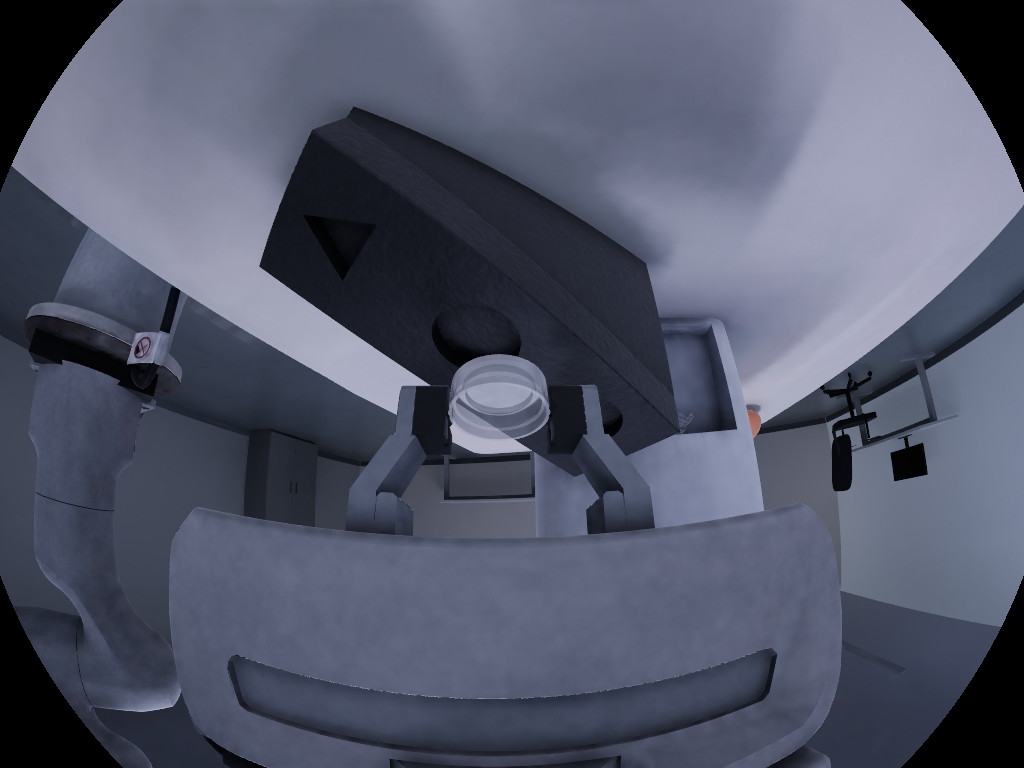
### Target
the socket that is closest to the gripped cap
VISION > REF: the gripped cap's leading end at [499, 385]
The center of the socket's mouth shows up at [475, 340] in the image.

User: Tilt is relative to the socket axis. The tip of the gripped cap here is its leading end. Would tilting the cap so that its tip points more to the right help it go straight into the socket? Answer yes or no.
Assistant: yes
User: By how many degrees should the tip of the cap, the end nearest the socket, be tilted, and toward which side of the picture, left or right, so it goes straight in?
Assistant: 10° to the right
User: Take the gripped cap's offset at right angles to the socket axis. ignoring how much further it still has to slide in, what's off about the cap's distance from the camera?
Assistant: it's too far
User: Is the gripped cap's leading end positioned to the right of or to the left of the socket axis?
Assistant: right
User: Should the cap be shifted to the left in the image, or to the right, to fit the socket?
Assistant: It should be shifted to the left.
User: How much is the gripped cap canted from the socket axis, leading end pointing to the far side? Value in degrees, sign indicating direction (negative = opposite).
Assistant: -1
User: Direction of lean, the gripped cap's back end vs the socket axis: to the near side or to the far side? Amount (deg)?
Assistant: 1° to the far side
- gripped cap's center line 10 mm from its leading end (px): [499, 410]
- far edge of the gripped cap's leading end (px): [489, 412]
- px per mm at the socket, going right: 2.8
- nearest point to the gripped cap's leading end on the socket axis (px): [465, 371]
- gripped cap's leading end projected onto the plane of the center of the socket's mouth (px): [506, 354]
